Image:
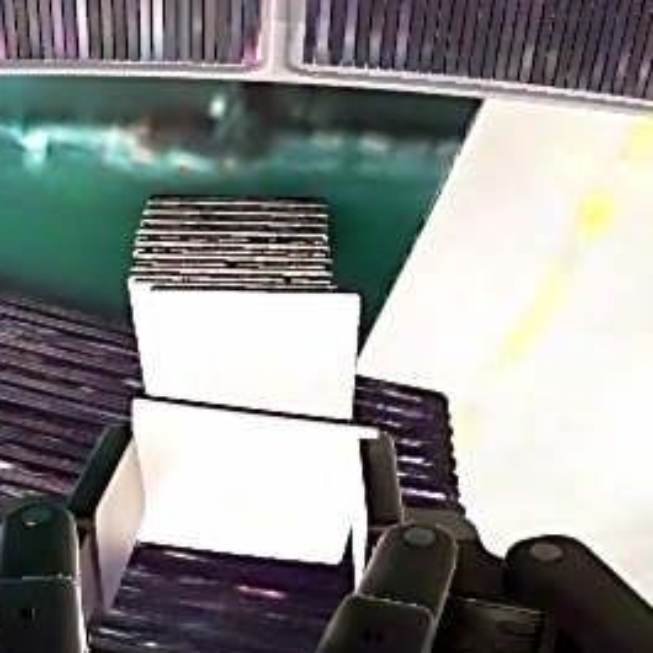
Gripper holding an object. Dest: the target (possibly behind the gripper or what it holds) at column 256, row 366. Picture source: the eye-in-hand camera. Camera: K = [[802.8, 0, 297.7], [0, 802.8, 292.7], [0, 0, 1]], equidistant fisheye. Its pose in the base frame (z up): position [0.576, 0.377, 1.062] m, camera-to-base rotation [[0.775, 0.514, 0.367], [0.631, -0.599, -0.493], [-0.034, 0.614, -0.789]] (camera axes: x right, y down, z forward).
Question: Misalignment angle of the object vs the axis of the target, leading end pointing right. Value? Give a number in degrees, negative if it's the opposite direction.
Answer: 0
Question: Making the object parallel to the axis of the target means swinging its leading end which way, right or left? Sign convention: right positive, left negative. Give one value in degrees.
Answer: 0
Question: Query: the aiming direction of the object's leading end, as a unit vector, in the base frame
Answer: [0.02, -0.04, -1.00]
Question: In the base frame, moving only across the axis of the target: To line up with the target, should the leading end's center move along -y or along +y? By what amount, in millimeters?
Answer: +y, 0.6 mm
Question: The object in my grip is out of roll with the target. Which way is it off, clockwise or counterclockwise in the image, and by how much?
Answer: Clockwise, by 8°.
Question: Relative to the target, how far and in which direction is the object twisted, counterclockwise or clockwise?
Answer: It's twisted 8° clockwise.
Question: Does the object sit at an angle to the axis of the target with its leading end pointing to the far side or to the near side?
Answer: Far side
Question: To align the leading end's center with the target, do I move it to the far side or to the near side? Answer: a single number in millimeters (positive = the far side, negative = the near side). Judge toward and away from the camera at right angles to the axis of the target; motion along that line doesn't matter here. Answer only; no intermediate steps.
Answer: -1.0
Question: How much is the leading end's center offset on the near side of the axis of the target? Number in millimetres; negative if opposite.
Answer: -1.0
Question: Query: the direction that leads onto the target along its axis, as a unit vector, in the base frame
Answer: [0.00, 0.00, -1.00]
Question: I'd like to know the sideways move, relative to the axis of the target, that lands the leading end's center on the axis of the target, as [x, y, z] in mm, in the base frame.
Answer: [-0.9, 0.6, 0.0]
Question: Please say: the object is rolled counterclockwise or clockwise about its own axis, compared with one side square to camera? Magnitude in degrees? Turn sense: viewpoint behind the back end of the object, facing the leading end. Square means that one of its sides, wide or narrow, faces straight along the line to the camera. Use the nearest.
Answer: Clockwise, 2°
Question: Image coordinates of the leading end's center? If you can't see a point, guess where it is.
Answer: (246, 483)
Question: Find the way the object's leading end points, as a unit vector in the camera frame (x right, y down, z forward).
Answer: [0.03, -0.58, 0.81]
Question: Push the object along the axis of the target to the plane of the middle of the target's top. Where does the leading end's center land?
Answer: (258, 369)
